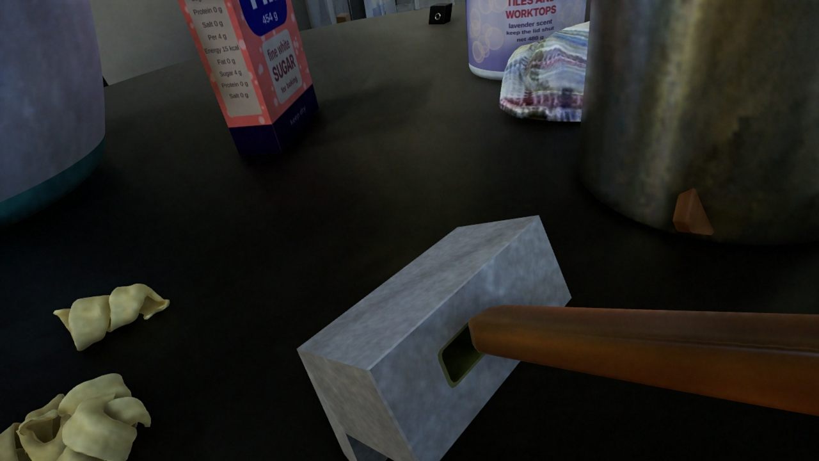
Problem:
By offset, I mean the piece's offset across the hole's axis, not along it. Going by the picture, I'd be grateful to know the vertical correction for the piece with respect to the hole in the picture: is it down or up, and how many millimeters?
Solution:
Down, 5.6 mm
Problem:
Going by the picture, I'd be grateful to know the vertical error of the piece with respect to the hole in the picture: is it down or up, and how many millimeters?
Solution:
Up, 5.6 mm
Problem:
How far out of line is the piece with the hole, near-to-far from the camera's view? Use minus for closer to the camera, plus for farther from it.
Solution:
-2.5 mm
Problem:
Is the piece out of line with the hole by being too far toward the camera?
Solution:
Yes
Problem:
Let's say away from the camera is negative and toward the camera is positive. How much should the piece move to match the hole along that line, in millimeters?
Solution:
-2.5 mm
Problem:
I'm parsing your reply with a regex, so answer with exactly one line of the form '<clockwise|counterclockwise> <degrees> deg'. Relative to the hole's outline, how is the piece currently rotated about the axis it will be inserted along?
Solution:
clockwise 12 deg
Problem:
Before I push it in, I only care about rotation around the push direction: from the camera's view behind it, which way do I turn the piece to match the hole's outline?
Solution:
Counterclockwise
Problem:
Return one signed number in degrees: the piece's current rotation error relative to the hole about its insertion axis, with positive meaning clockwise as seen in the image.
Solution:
12
